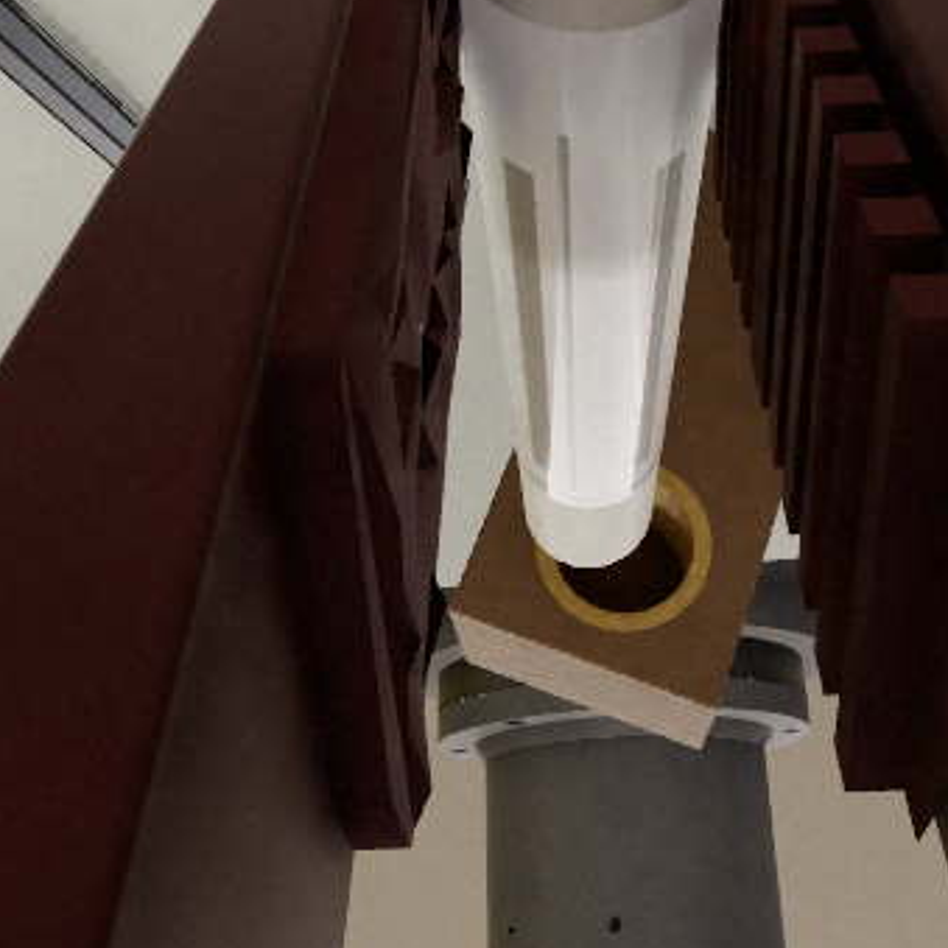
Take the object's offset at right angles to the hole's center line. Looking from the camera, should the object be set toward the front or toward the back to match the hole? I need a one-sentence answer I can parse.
It should be set toward the back.
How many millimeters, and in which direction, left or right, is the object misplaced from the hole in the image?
4.4 mm, left
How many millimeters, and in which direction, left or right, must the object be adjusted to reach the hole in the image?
4.4 mm, right
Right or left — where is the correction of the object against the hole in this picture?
Right
